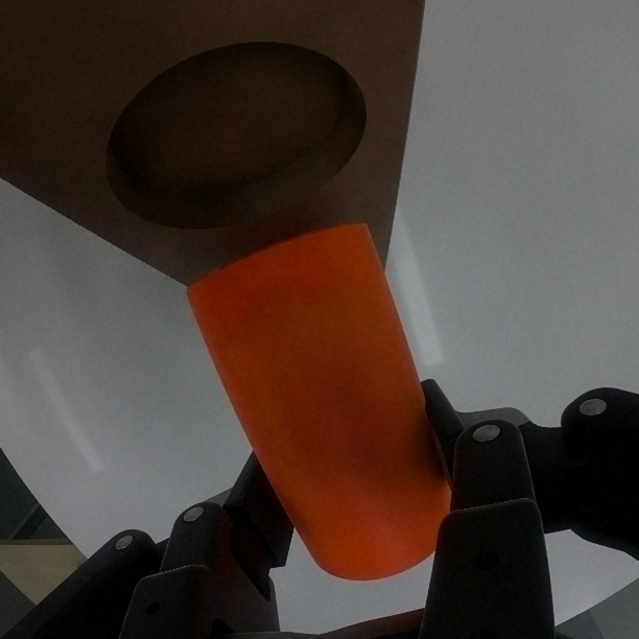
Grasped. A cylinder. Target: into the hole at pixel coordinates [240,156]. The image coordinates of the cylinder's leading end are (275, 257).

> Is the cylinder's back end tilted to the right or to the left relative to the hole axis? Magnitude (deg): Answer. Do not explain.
right, 2 deg
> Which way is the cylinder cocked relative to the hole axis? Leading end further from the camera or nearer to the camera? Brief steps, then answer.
If it were straight, the cylinder would be seen about 66° from end-on
It's seen about 84° from end-on
Its back end leans 84 - 66 = 18° further from the camera, so its leading end points nearer to the camera
=> nearer
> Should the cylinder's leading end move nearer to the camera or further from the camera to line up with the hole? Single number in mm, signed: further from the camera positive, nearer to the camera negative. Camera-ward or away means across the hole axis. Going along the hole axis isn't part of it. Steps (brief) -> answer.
Leading end at (275, 257), hole at (240, 156)
Gap along the axis ≈ 9.0 mm
Pushed straight in, it lands at (265, 225)
Its miss has a component of 72.7 px further from the camera
Scale that way ≈ 2.59 px/mm
Offset = 72.7 / 2.59 = 28.1 mm
=> -28.1
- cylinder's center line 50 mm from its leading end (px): (346, 441)
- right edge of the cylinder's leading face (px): (363, 226)
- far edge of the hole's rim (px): (260, 218)
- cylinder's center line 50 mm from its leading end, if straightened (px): (346, 463)
